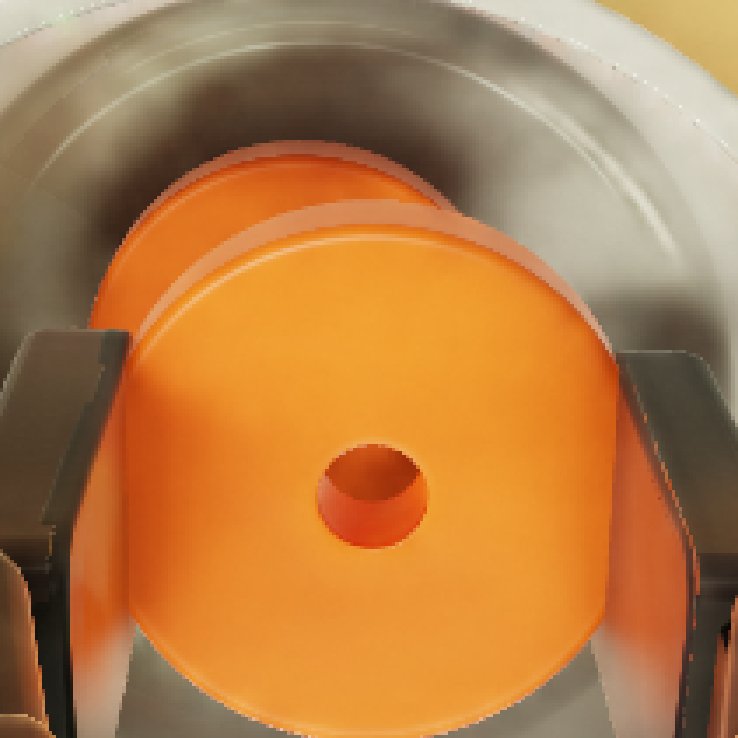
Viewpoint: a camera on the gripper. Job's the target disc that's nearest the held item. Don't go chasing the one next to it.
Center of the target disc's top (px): (301, 371)
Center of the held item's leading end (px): (372, 452)
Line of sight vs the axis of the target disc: 15 deg
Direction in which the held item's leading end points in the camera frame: [-0.08, -0.31, 0.95]
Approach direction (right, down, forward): [-0.07, -0.31, 0.95]
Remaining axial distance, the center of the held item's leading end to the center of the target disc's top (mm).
Unclear when looking along the axis: probably 18 to 38 mm. A look from the side would help.
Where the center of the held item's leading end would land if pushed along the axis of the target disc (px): (373, 340)
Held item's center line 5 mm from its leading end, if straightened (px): (372, 473)
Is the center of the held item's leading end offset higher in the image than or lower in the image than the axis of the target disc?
Higher
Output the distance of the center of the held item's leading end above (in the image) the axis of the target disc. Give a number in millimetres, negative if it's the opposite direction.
2.6
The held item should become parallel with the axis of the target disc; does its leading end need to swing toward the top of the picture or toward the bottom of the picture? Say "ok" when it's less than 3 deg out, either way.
ok
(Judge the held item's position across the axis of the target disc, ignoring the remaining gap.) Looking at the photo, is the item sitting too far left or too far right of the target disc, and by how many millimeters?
Too far right, 6.2 mm
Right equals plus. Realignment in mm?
-6.2 mm
